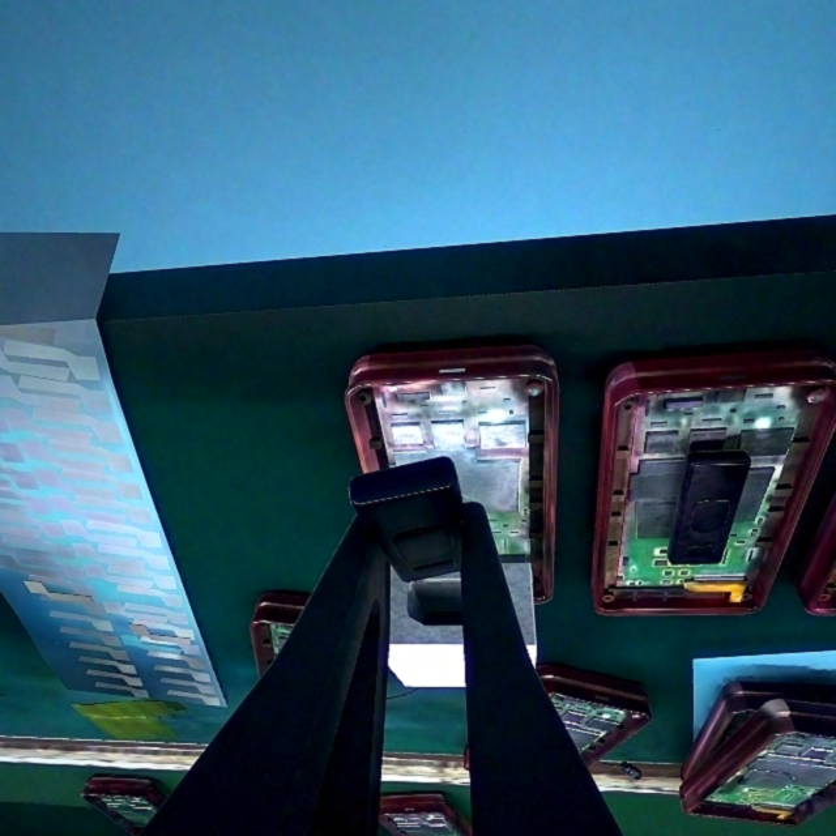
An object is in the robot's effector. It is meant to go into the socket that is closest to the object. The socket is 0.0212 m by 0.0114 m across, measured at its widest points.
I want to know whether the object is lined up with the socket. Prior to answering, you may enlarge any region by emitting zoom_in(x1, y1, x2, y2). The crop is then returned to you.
zoom_in(290, 390, 560, 660)
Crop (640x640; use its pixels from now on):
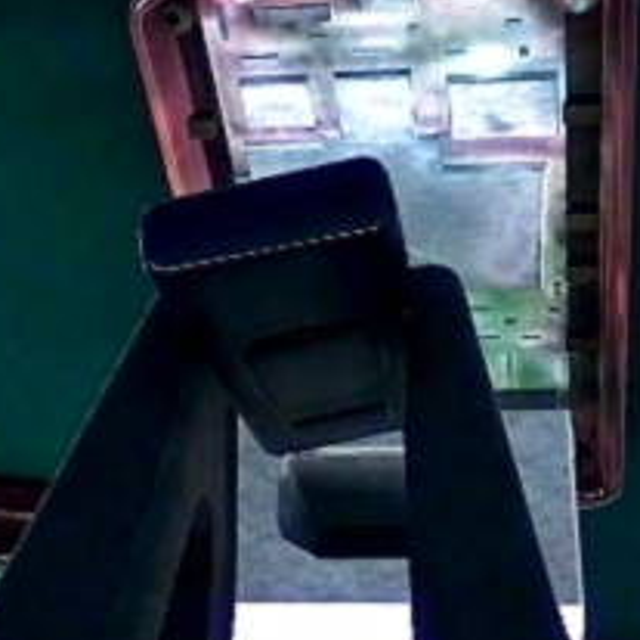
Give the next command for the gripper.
Tilt the object's tail end 5° further from the camera, pivoting on its leading end. Twist it 11° clockwise, as seen from its tail end. Then slide it straight in.
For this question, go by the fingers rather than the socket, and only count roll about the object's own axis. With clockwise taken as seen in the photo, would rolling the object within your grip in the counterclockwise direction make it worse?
Yes
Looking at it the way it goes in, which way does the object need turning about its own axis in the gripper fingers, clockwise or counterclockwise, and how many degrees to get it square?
11° clockwise
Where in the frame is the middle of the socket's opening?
x=378, y=501
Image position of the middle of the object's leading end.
x=346, y=415
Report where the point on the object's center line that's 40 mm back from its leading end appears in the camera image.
x=277, y=246
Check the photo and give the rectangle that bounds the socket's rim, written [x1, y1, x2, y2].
[275, 445, 483, 558]
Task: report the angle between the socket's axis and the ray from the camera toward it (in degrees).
18°
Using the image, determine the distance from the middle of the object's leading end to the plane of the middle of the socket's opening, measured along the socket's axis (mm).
24 mm
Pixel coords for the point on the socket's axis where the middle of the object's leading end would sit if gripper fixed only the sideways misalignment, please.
x=351, y=417
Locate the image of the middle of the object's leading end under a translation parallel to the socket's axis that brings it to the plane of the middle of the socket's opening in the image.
x=374, y=498
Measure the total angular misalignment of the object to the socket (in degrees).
6°
